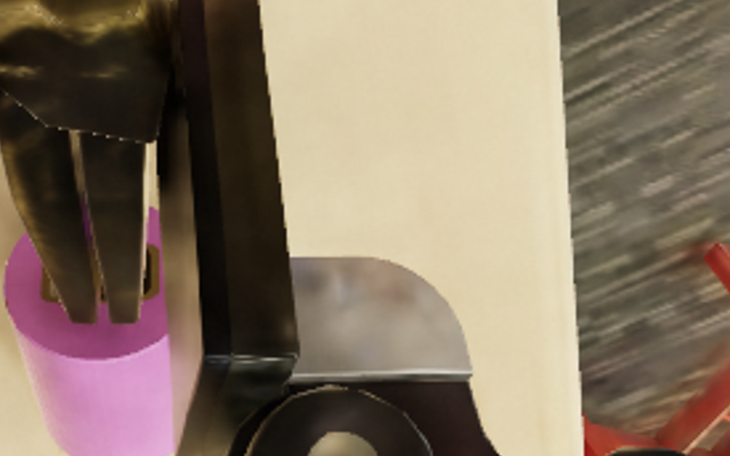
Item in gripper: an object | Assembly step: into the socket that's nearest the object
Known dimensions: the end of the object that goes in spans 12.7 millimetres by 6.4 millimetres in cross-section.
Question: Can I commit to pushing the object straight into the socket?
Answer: Not yet. Swing the object's rear end 7° further from the camera, pivoting on its leading end. Turn it 7° anticlockwise, as seen from its rear end. Shift the object 7.4 mm further from the camera. Then slide it straight in.
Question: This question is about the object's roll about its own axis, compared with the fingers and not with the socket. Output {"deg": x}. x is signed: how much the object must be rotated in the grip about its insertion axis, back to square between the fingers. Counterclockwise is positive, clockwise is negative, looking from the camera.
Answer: {"deg": 9}
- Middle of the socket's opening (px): (100, 274)
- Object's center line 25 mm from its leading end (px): (89, 217)
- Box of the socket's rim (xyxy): [49, 249, 150, 300]
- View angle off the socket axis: 34°
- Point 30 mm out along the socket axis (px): (77, 137)
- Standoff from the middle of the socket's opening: 3.0 mm
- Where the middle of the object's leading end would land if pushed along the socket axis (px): (106, 318)
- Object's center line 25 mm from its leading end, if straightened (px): (85, 196)
